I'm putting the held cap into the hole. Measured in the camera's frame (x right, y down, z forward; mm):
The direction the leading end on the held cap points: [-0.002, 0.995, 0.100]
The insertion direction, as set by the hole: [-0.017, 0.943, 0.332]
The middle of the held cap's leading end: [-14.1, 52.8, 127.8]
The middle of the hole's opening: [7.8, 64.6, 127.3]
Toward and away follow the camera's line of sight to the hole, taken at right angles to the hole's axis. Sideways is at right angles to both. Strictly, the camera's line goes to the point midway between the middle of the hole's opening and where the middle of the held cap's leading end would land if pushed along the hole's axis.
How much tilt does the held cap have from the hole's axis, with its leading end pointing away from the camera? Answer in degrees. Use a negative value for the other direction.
-14
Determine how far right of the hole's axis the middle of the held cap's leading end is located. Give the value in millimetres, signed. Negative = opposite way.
-22.0
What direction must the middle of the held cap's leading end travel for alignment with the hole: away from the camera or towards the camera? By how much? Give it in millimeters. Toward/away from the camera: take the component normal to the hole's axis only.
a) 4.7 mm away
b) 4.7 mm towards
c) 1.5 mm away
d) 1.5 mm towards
b
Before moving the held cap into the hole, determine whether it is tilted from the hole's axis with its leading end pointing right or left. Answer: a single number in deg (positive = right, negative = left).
1
